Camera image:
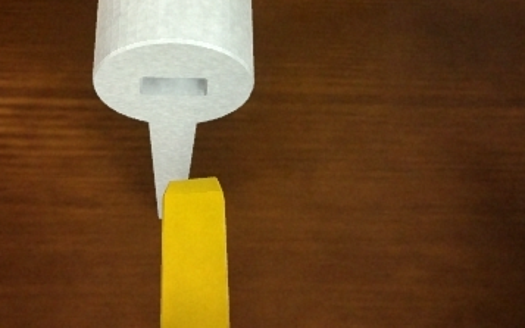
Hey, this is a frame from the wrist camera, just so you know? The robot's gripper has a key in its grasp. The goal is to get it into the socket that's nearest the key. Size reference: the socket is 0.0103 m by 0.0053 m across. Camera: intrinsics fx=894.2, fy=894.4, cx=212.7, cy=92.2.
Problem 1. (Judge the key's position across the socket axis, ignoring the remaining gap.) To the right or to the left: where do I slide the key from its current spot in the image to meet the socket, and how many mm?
To the left, 3.0 mm

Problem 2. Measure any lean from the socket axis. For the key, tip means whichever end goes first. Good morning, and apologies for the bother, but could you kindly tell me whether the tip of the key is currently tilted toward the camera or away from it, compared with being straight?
Away

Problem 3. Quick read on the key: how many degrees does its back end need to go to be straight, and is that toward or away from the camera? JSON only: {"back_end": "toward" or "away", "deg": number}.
{"back_end": "away", "deg": 10}

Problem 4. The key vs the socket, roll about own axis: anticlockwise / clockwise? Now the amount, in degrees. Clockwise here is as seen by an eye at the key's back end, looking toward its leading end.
anticlockwise, 9°

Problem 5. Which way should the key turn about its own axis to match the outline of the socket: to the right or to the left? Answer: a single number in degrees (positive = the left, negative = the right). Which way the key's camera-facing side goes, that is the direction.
-9

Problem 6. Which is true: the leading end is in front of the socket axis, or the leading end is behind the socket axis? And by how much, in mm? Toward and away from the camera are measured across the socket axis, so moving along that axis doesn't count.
in front, 7.3 mm
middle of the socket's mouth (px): (173, 86)
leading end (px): (193, 180)
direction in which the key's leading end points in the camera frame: [-0.03, -0.77, 0.64]
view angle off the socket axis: 59°
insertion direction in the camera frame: [0.00, -0.86, 0.51]
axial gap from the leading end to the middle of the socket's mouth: 19.0 mm
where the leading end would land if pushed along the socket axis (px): (194, 61)
